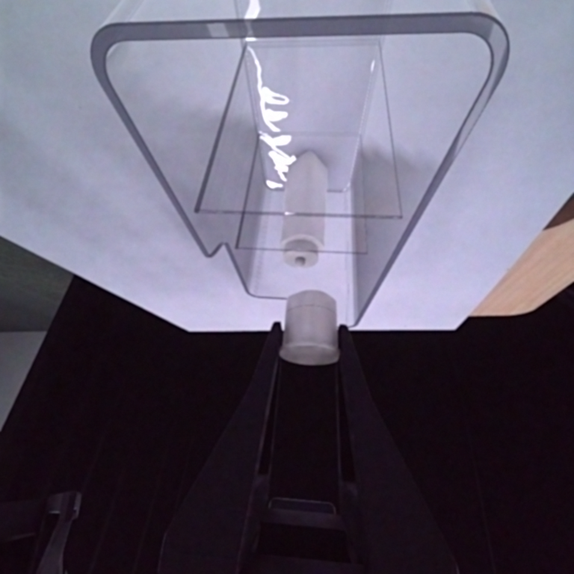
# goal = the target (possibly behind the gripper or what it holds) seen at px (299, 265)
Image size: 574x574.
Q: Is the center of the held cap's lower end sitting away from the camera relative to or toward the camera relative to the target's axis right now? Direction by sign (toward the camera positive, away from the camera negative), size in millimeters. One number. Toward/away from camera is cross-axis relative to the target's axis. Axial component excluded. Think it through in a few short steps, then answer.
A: Leading end at [311, 302], target at [299, 265]
Gap along the axis ≈ 21.6 mm
Pushed straight on, it lands at [313, 264]
Its miss has a component of 2.0 px toward the camera
Scale that way ≈ 0.97 px/mm
Offset = 2.0 / 0.97 = 2.1 mm
Answer: 2.1
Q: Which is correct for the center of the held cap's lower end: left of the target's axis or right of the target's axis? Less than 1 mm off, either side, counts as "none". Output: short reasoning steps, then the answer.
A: Leading end at [311, 302], target at [299, 265]
Gap along the axis ≈ 21.6 mm
Pushed straight on, it lands at [313, 264]
Its miss has a component of 13.0 px right
Scale that way ≈ 1.92 px/mm
Offset = 13.0 / 1.92 = 6.8 mm
Answer: right
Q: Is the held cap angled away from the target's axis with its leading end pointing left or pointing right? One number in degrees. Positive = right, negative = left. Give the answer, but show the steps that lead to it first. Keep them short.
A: Leading end at [311, 302]
20 mm back along its center line: [310, 342]
If it were straight, that would be at [309, 343]
The difference has a component of 0.6 px right
At about 2.24 px/mm, that's 0.6 / 2.24 = 0.3 mm
Its tail end leans asin(0.3 / 20) = 1° that way, so its leading end points left
Answer: -1
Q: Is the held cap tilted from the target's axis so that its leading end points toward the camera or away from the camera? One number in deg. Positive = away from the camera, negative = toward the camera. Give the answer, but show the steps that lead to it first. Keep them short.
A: If it were straight, the held cap would be seen about 68° from end-on
It's seen about 61° from end-on
Its tail end leans 68 - 61 = 7° toward the camera, so its leading end points away from the camera
Answer: 7
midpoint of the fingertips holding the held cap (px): [309, 326]
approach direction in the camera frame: [0.08, -0.90, 0.43]
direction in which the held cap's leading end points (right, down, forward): [0.07, -0.85, 0.53]
